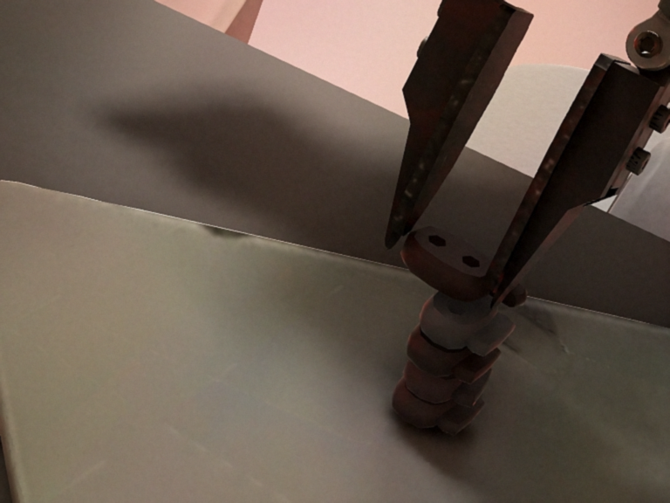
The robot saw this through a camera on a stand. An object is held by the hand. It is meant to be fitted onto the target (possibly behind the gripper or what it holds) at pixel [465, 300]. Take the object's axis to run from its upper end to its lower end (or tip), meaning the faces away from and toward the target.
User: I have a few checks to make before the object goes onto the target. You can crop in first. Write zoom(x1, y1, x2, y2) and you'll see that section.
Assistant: zoom(320, 150, 530, 360)
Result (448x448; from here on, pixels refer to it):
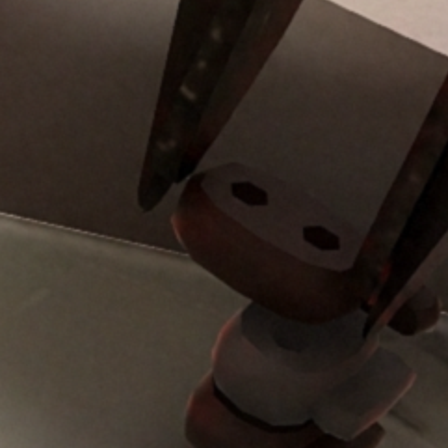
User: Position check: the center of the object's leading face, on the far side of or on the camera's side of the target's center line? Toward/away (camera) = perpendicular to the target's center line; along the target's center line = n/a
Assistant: far side
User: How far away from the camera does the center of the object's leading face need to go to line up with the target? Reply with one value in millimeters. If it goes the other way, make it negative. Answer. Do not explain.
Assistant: -4.2
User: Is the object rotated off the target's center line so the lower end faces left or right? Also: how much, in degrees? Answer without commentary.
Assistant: right, 1.4°
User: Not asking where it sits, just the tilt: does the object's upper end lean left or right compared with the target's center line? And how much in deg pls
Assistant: left, 1.4°
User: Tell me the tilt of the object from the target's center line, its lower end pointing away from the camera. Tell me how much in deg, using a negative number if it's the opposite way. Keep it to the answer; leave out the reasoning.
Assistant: -0.2
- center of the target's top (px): (308, 322)
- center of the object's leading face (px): (262, 270)
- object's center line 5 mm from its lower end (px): (278, 232)
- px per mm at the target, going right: 9.7
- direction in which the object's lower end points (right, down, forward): [-0.30, 0.78, 0.55]
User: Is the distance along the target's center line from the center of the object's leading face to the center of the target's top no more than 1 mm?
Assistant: yes
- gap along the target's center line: 0.7 mm
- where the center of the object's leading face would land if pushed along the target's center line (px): (259, 274)
